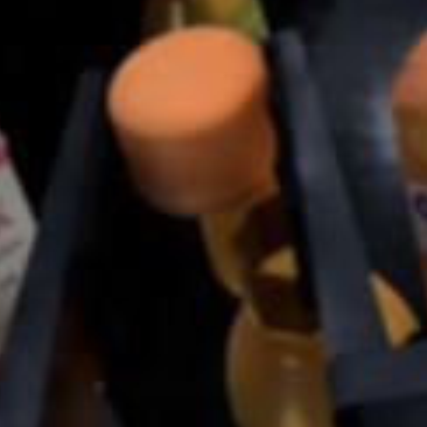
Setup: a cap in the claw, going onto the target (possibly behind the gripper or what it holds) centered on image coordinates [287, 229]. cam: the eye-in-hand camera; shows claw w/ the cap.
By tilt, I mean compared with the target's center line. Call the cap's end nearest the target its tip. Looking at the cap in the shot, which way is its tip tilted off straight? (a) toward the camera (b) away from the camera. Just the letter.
b

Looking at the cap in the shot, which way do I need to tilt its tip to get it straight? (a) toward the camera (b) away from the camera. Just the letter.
a

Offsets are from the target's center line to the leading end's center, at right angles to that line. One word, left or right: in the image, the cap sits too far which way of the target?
left
